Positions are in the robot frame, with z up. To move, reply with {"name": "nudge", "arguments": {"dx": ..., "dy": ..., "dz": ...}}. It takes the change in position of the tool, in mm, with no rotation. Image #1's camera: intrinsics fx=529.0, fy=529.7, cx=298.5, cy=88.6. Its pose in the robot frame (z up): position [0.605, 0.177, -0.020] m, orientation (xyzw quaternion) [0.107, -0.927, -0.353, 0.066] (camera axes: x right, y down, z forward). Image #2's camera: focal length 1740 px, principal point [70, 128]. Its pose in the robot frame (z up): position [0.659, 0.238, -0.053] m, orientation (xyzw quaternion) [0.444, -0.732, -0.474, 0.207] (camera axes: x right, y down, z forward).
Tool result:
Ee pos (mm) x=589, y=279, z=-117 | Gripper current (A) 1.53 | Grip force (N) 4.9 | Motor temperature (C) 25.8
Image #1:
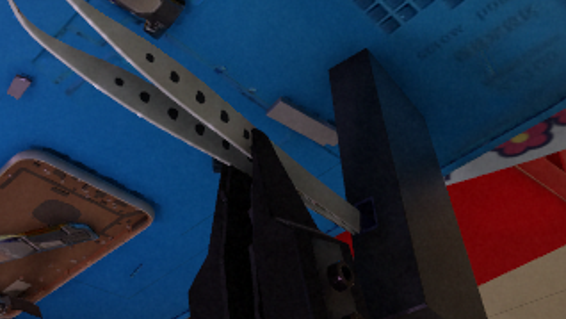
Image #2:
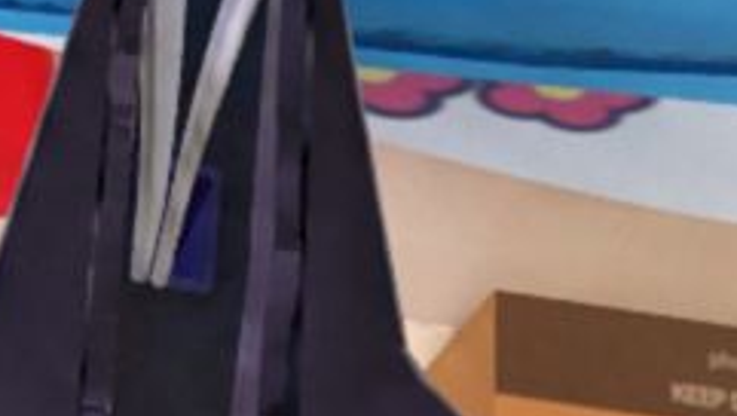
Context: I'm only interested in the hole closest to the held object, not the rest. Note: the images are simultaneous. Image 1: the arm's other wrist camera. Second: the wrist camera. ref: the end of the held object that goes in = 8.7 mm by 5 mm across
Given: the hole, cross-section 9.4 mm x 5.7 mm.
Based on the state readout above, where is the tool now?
x=589, y=279, z=-117
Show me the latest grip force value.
4.9 N
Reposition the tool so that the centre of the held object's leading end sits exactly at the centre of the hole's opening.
{"name": "nudge", "arguments": {"dx": -4, "dy": 1, "dz": -4}}
